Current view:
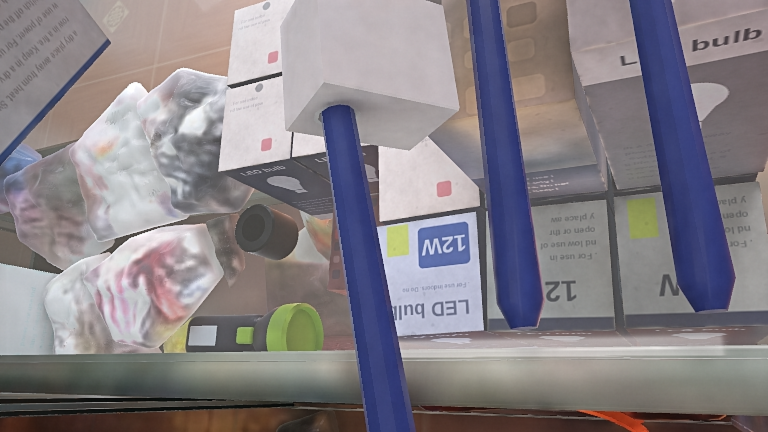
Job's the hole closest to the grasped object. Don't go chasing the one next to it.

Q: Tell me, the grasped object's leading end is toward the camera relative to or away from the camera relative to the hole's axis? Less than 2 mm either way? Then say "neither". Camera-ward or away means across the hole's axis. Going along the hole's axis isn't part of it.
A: Toward
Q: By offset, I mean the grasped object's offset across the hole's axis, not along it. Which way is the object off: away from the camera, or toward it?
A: toward
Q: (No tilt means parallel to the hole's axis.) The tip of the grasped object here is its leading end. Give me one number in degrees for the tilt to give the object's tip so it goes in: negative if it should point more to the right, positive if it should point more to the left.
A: -4°
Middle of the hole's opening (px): [337, 116]
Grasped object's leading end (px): [337, 113]
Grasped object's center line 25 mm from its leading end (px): [354, 212]
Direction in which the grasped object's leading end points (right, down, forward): [-0.17, -0.93, 0.33]
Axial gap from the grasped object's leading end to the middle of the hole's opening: 2.2 mm
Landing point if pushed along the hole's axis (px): [336, 105]
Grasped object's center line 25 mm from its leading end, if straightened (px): [345, 213]
